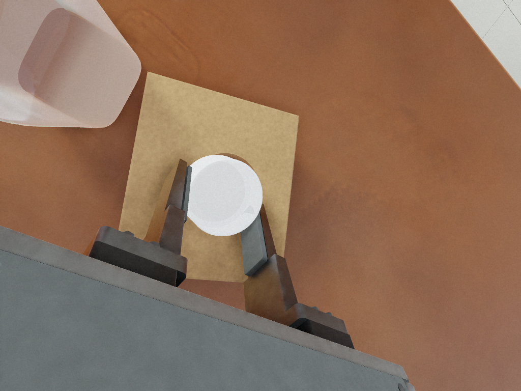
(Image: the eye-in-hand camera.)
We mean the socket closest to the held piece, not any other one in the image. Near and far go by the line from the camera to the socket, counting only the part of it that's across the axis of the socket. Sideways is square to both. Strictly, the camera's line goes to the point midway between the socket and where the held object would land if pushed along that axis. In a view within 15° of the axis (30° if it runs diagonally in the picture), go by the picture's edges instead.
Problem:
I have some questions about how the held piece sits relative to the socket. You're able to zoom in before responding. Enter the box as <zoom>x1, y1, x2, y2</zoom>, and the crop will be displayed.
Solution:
<zoom>80, 100, 280, 300</zoom>
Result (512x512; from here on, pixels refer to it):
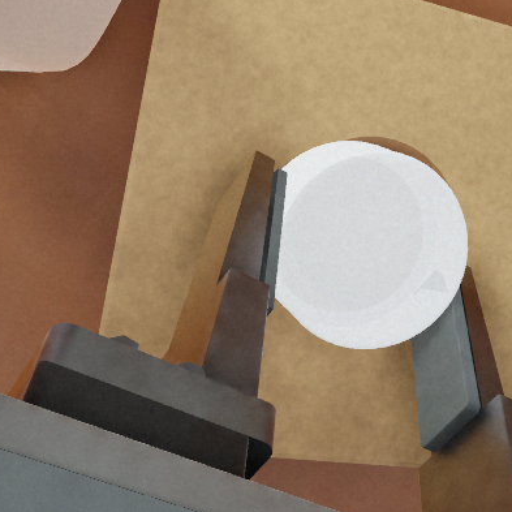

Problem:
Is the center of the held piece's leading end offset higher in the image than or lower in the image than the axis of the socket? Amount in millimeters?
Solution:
lower, 0.1 mm

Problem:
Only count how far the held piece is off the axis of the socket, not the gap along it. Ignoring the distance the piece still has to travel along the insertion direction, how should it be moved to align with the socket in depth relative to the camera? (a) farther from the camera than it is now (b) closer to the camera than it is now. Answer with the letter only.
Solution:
a

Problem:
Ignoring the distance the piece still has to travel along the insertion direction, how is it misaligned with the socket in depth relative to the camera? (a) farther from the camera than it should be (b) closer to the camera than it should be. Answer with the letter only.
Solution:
b

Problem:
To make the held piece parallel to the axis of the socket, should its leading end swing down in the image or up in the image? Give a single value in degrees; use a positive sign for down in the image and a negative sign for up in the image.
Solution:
+15

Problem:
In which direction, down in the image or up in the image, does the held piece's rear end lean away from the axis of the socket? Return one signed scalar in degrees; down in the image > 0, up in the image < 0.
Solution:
+15
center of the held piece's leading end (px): (348, 235)
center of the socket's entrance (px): (377, 223)
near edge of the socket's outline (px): (294, 256)
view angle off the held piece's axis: 19 degrees
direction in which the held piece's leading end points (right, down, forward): [-0.40, -0.18, 0.90]

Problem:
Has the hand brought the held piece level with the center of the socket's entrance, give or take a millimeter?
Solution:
no
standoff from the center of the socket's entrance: 10.4 mm
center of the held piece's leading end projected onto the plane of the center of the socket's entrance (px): (337, 240)
